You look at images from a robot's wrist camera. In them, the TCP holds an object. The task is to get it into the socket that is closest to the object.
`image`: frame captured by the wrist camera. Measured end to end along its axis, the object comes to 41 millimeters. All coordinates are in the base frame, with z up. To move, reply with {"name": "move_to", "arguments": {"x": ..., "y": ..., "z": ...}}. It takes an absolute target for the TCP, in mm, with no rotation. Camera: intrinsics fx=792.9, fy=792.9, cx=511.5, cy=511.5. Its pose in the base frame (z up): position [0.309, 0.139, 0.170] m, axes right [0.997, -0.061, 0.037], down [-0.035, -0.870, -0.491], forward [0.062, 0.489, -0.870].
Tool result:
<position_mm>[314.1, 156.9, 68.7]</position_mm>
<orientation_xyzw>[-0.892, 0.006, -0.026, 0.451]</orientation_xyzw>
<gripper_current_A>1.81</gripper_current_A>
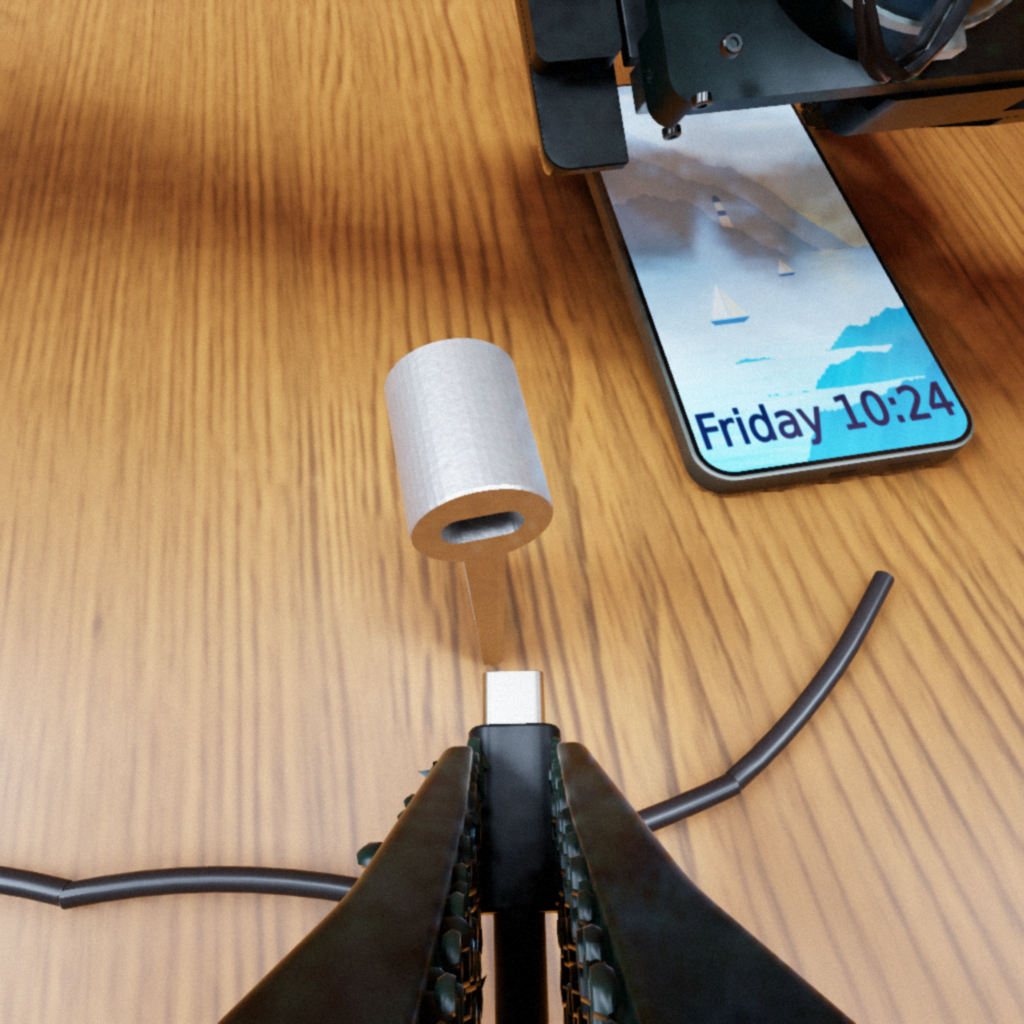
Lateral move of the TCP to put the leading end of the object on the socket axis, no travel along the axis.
{"name": "move_to", "arguments": {"x": 314.4, "y": 157.0, "z": 68.7}}
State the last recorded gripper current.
1.81 A
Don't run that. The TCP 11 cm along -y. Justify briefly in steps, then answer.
Now at [314.1, 156.9, 68.7]
Move by [0.0, -110.0, 0.0]
x: 314.1 + 0.0 = 314.1
y: 156.9 - 110.0 = 46.9
z: 68.7 + 0.0 = 68.7
Answer: {"name": "move_to", "arguments": {"x": 314.1, "y": 46.9, "z": 68.7}}
